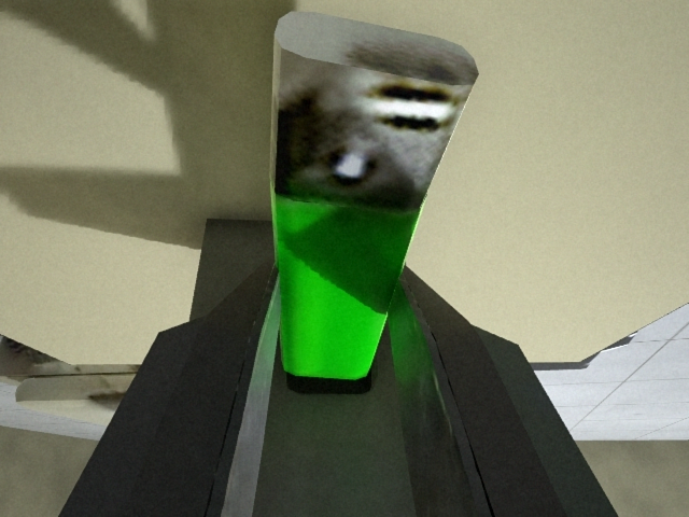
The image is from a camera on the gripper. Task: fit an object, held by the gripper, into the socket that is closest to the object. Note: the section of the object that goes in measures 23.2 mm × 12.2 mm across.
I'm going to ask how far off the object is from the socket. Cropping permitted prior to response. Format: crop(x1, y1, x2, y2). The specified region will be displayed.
crop(80, 40, 510, 470)
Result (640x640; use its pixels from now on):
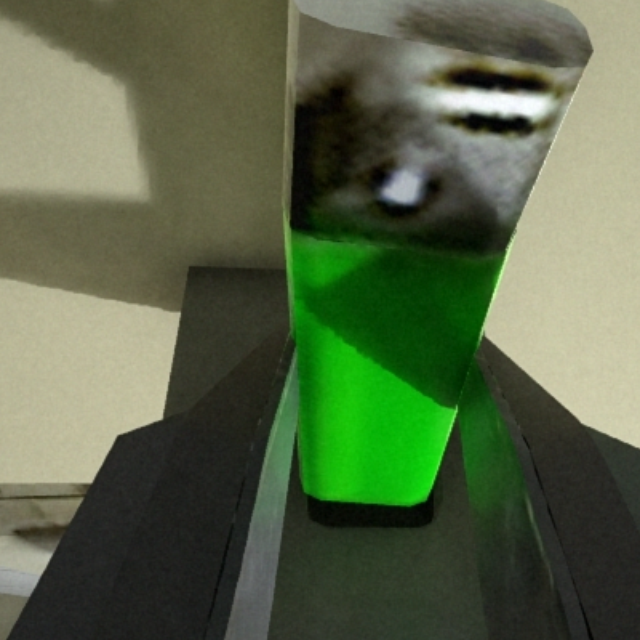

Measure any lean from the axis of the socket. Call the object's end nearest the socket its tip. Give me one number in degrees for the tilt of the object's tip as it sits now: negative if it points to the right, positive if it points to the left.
+2°

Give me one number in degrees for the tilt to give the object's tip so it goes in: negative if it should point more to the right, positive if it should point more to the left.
-2°

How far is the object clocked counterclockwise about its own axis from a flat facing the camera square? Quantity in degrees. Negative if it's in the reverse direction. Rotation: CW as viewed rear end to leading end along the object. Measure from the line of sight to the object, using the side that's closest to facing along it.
5

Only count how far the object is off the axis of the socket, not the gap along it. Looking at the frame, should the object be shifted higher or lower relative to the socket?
Lower

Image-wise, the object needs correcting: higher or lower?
Lower

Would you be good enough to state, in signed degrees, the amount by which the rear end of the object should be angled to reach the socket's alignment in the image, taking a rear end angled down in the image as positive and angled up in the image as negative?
+11°

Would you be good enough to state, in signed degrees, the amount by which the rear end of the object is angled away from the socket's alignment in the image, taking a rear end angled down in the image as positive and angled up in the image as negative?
-11°

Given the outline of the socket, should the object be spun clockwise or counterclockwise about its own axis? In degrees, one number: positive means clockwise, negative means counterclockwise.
-3

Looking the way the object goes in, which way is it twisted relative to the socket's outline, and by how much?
Clockwise, 3°

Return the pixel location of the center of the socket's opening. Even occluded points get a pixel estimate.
(374, 486)

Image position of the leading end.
(367, 470)

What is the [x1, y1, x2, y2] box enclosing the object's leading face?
[300, 437, 432, 505]

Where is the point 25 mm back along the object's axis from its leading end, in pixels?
(378, 392)

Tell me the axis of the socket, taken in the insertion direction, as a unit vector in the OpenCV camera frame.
[-0.07, 0.47, 0.88]

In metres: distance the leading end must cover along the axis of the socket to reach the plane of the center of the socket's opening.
Hard to tell from nearly end-on: roughly 0.005 to 0.018 m. A side view would help.

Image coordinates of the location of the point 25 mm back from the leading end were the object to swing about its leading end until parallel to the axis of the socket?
(373, 421)
